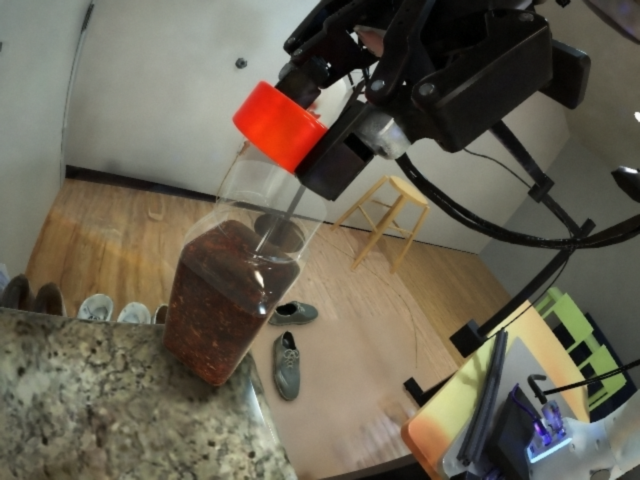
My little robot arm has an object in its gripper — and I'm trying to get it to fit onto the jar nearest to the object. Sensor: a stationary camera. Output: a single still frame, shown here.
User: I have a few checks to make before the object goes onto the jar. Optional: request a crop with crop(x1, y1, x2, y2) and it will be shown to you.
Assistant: crop(150, 40, 390, 280)
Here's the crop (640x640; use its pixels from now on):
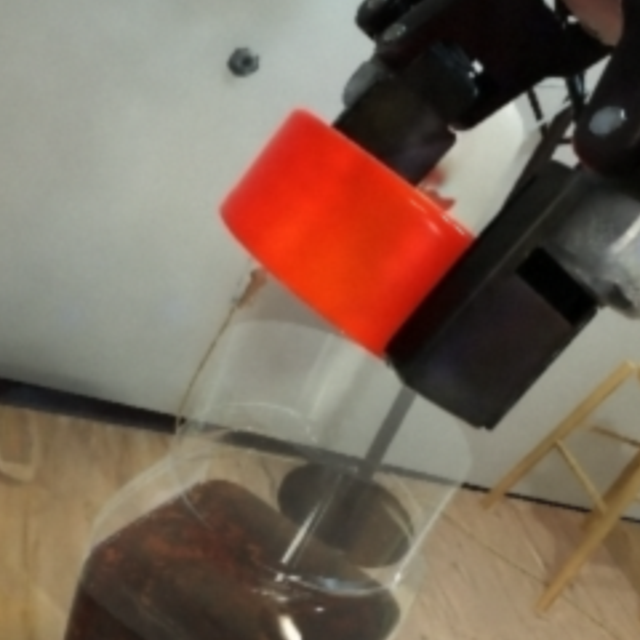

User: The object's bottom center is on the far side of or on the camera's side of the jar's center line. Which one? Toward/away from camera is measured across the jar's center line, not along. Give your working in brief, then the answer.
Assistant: Bottom at (349, 299), jar at (349, 396)
Gap along the axis ≈ 14.0 mm
Pushed straight on, it lands at (316, 365)
Its miss has a component of 13.0 px away from the camera
Scale that way ≈ 2.3 px/mm
Offset = 13.0 / 2.3 = 5.7 mm
Answer: Far side

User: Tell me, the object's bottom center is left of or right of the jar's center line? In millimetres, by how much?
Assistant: 7.8 mm left

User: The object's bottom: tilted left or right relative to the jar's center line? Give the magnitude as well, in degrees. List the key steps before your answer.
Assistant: Bottom at (349, 299)
20 mm back along its center line: (420, 209)
If it were straight, that would be at (401, 200)
The difference has a component of 21.1 px right
At about 5.91 px/mm, that's 21.1 / 5.91 = 3.6 mm
Its rear end leans asin(3.6 / 20) = 10° that way, so its bottom points left
Answer: 10° left

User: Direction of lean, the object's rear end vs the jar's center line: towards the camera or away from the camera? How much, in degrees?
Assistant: 9° away

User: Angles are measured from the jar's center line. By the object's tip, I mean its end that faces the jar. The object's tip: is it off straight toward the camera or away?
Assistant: Toward, by 9°.
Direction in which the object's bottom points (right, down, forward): [-0.63, 0.71, 0.31]
